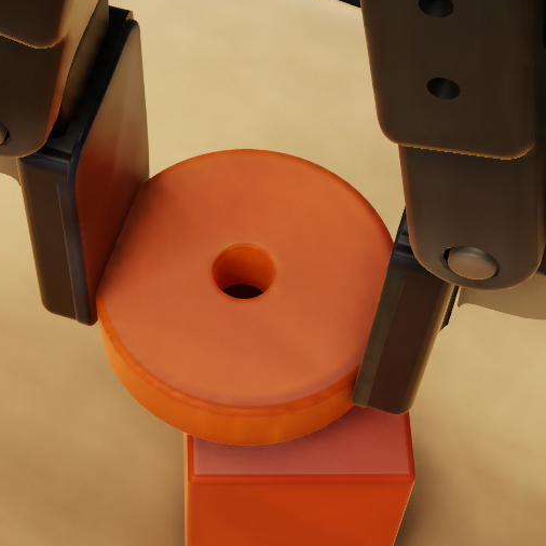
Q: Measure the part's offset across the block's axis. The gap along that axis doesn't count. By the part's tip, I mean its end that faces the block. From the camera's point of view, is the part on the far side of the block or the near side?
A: The far side

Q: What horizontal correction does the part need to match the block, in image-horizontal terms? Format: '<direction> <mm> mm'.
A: right 7.2 mm

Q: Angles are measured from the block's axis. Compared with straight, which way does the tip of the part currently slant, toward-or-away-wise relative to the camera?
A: Away from the camera
